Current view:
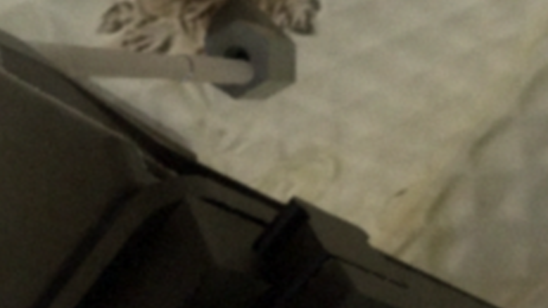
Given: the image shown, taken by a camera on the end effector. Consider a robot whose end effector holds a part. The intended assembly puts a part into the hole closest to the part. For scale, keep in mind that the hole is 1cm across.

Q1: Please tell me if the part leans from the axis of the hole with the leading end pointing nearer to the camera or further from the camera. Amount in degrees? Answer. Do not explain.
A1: Further, 0.3 degrees

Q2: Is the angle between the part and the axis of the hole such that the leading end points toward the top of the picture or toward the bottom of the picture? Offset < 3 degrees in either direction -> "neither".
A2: neither

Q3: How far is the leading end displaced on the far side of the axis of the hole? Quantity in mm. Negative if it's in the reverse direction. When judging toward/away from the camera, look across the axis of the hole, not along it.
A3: -4.2

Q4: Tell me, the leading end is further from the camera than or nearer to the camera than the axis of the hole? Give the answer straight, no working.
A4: Nearer

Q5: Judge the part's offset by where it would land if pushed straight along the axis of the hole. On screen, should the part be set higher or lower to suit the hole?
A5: higher

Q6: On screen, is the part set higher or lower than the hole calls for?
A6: lower

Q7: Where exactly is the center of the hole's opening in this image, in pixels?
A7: (235, 59)

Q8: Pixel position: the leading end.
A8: (242, 72)

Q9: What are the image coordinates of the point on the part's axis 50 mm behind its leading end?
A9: (179, 67)

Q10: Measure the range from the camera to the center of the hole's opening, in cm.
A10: 26.3 cm

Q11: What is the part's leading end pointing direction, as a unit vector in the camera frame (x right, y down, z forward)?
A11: [0.41, 0.07, 0.91]

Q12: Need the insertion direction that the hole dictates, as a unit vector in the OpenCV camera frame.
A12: [0.42, 0.07, 0.91]

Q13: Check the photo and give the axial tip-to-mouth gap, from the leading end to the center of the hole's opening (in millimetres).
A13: 2.6 mm

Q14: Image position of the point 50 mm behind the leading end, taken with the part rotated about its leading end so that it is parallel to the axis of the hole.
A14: (179, 66)

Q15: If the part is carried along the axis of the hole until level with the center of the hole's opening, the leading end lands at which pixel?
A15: (245, 72)

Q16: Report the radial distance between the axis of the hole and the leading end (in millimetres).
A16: 5.9 mm
